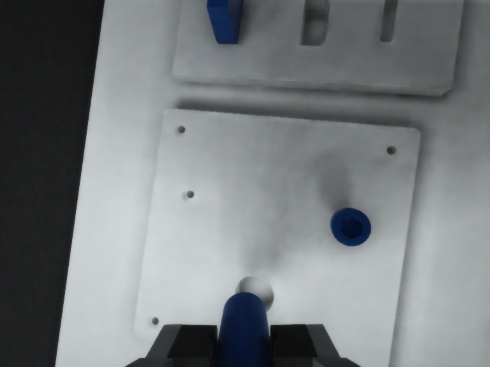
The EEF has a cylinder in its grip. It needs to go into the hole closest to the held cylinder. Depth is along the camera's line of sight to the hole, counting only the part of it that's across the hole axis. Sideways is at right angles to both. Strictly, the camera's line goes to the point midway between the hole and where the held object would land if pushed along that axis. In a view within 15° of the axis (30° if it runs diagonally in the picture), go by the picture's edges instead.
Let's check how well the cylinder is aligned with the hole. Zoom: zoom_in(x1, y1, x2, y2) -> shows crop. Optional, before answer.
zoom_in(140, 217, 290, 367)
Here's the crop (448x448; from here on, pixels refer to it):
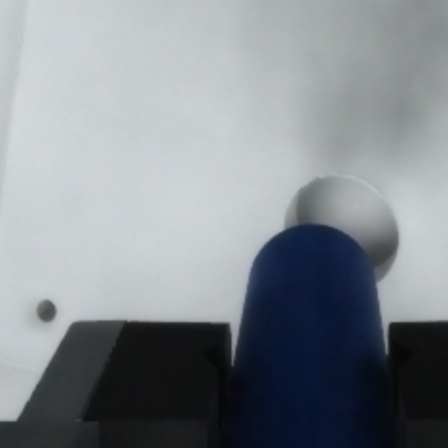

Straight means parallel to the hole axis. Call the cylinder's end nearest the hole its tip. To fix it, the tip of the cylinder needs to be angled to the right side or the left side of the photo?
It needs to be angled to the right side.

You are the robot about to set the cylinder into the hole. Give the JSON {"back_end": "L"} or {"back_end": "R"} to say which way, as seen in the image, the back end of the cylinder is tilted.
{"back_end": "R"}
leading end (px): [312, 286]
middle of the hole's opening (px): [340, 233]
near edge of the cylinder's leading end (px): [341, 229]
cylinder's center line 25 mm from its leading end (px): [309, 411]
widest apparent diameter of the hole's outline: 121 px
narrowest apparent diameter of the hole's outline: 110 px
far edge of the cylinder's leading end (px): [282, 342]
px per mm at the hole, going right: 7.1
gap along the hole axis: 18.0 mm
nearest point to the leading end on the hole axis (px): [311, 286]
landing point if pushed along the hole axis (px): [340, 234]
